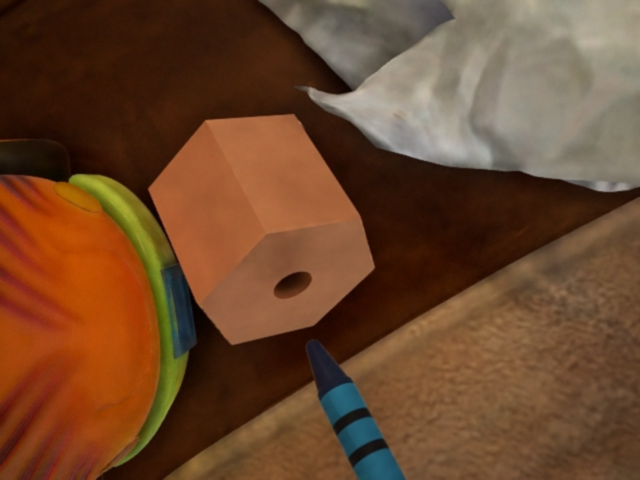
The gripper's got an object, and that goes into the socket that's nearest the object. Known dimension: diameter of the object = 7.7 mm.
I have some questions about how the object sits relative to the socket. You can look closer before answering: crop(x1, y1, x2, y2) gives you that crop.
crop(140, 170, 450, 480)
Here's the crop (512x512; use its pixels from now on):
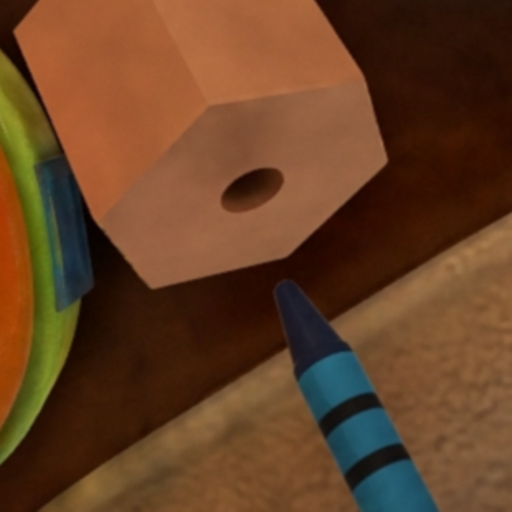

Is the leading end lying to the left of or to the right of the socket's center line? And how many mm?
Left, 2 mm

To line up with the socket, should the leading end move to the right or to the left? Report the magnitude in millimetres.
Right, 2 mm
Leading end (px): [282, 283]
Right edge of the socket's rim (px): [283, 174]
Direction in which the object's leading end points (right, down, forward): [-0.43, -0.73, 0.53]
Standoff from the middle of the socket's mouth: 14 mm
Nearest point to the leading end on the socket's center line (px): [297, 274]
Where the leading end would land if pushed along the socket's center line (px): [237, 199]
